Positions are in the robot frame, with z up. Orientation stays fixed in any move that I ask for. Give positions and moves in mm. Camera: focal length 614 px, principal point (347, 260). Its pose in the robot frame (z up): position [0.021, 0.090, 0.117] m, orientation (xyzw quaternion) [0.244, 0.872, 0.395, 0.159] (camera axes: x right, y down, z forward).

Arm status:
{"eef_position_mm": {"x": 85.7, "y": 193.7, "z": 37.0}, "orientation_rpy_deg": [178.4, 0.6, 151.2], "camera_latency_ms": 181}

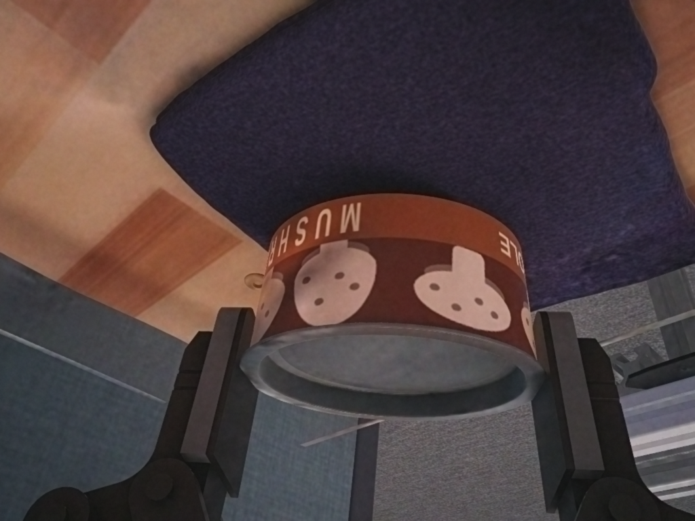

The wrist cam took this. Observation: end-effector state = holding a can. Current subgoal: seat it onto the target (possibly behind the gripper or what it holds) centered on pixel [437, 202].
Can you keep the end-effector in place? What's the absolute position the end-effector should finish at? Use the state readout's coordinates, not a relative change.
{"x": 85.7, "y": 193.7, "z": 37.0}
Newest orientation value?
[178.4, 0.6, 151.2]
